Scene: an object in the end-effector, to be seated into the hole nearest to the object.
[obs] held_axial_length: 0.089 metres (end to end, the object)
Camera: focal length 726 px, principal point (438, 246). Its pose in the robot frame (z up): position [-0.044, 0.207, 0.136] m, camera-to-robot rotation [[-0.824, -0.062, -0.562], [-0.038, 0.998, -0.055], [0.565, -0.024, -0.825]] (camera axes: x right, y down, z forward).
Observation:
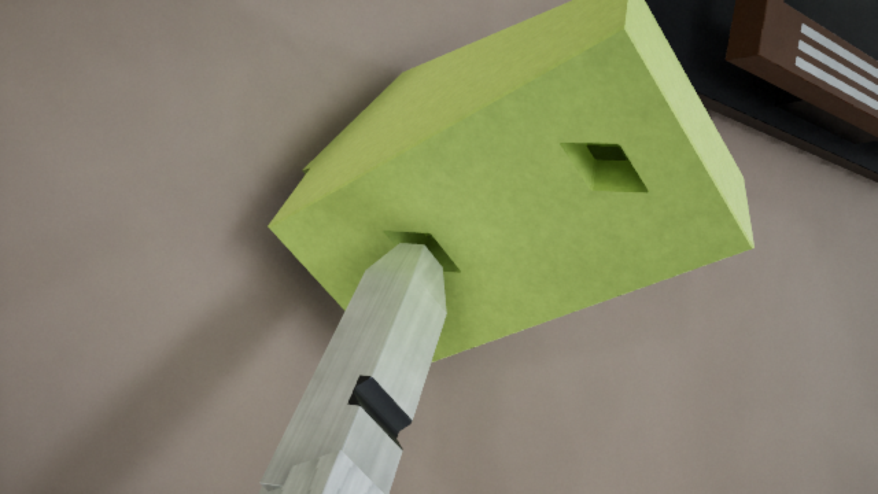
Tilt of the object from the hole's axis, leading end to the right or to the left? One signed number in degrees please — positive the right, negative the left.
-1
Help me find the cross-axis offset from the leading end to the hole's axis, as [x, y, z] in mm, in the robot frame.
[-0.2, 1.1, -1.3]
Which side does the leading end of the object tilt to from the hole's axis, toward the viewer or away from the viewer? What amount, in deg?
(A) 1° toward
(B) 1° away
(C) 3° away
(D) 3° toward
C
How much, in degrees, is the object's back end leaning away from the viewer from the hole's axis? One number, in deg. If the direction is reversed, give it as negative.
-3
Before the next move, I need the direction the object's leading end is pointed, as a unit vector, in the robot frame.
[-0.59, -0.62, -0.52]
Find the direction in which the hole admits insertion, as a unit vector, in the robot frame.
[-0.59, -0.64, -0.48]
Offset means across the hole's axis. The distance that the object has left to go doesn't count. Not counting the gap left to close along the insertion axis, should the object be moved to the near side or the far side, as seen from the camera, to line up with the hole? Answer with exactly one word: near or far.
far
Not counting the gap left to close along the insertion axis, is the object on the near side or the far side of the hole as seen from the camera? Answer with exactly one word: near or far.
near
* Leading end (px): (421, 254)
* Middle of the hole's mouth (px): (422, 251)
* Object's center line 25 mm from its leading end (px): (387, 339)
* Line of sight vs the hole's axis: 41°
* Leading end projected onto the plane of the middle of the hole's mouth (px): (425, 245)
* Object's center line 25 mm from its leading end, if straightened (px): (383, 343)
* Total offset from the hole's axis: 2 mm
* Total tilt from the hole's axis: 3°
